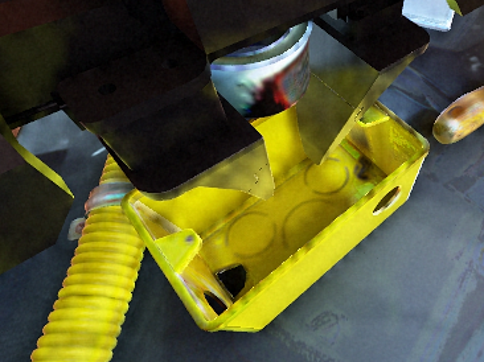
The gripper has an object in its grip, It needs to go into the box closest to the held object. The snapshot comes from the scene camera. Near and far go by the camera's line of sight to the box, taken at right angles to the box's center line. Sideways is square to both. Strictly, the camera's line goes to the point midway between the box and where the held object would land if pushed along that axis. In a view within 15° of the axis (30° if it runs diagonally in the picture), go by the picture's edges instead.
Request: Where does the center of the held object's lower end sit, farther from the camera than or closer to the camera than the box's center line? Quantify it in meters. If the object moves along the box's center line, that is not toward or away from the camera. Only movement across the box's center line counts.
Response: farther, 0.0202 m

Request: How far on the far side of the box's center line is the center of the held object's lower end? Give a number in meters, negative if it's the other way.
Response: 0.0202

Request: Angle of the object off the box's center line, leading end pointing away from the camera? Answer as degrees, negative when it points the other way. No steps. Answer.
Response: 3

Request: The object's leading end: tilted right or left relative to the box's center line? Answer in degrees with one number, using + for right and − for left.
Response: 1

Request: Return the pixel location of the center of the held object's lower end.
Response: (256, 76)

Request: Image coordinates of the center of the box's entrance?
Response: (286, 170)

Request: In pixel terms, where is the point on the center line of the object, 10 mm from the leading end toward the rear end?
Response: (247, 53)

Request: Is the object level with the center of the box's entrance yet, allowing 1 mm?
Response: no

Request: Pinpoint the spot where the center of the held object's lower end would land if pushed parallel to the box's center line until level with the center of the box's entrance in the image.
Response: (277, 133)

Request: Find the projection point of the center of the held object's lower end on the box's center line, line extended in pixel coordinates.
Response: (265, 116)

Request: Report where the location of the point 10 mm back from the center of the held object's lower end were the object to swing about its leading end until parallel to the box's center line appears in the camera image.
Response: (247, 52)
